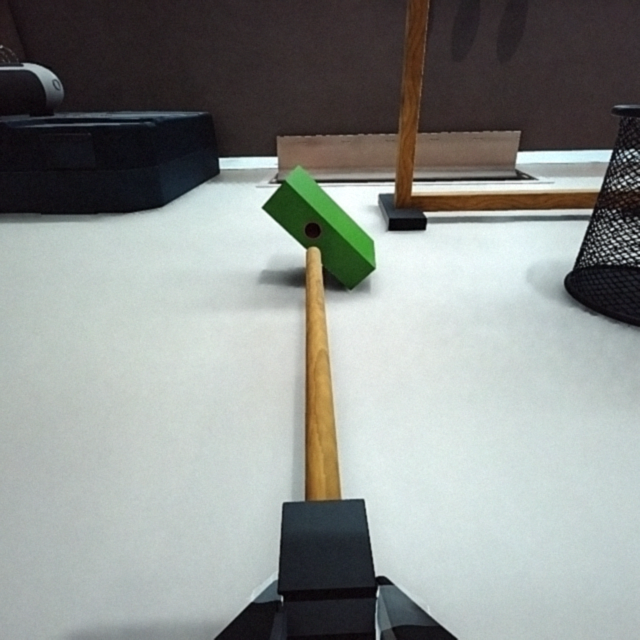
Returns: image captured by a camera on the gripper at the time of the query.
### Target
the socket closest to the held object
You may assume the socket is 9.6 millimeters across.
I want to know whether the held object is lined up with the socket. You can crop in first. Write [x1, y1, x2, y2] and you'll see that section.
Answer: [240, 200, 340, 300]
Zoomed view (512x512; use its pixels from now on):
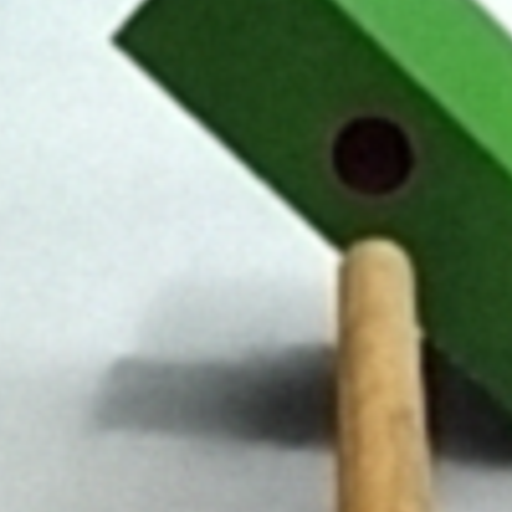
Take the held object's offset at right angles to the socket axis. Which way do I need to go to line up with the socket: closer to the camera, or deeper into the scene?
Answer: Closer to the camera.
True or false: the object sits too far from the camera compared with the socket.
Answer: True
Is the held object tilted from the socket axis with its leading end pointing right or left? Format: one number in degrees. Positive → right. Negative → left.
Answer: -7
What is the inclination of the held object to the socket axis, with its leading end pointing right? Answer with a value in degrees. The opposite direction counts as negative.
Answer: -7
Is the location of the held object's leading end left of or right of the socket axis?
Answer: Right
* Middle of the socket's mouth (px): (372,156)
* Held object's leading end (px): (374,270)
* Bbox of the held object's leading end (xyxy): [337, 235, 411, 305]
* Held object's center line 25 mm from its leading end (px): (378,362)
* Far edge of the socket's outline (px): (359,194)
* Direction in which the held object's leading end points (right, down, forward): [-0.03, -0.51, 0.86]
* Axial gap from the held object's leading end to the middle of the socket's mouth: 20 mm
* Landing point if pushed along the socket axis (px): (393,209)
